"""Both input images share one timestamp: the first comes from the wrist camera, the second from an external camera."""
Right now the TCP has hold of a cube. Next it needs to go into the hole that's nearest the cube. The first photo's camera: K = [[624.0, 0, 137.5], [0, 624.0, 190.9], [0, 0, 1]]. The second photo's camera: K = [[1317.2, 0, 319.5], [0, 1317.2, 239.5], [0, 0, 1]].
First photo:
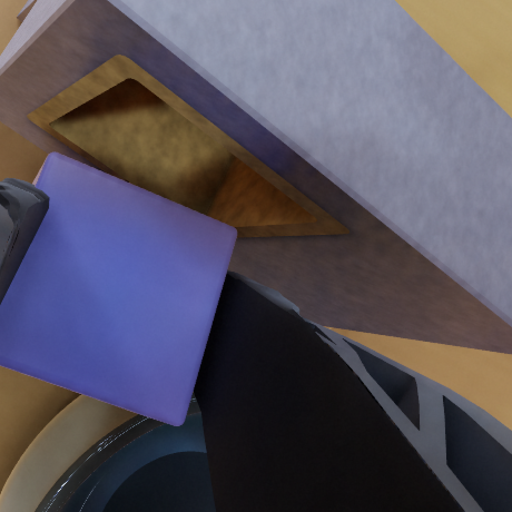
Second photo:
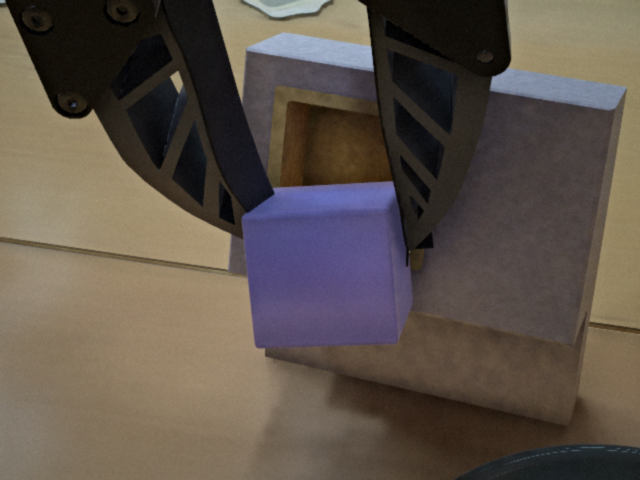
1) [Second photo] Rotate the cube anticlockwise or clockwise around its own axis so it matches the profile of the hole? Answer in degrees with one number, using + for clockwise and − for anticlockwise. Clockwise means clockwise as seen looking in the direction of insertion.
12
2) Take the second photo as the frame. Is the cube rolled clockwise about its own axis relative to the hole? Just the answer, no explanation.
No
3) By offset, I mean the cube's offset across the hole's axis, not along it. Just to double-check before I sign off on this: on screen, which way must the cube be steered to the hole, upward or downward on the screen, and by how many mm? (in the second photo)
Upward, 14.2 mm
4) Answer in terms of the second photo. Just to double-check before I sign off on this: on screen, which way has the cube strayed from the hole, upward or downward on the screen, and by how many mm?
Downward, 14.2 mm
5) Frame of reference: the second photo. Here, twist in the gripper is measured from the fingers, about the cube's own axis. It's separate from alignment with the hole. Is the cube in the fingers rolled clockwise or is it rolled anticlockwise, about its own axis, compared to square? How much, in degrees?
Clockwise, 1 deg
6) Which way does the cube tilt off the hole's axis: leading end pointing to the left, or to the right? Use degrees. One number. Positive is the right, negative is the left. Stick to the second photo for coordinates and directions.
-8
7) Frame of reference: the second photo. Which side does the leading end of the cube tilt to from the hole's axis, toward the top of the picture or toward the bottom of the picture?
Down
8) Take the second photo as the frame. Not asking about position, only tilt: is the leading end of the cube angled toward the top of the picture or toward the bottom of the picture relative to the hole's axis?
Down
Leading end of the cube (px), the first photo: (122, 209)
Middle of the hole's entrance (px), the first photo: (171, 168)
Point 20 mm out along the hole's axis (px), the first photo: (106, 293)
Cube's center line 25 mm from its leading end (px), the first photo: (68, 361)
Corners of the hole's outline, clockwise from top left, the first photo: (46, 124), (131, 76), (321, 222), (197, 229)
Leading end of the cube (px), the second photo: (342, 246)
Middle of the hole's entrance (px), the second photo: (348, 178)
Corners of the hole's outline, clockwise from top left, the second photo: (287, 99), (426, 124), (409, 256), (275, 229)
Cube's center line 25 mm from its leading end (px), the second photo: (322, 275)
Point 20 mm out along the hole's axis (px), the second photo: (320, 201)
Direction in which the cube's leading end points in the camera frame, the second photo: [0.18, -0.24, 0.96]
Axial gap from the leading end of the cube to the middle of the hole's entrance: 4.9 mm
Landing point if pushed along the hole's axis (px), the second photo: (348, 239)
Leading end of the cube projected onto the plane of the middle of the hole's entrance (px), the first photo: (136, 184)
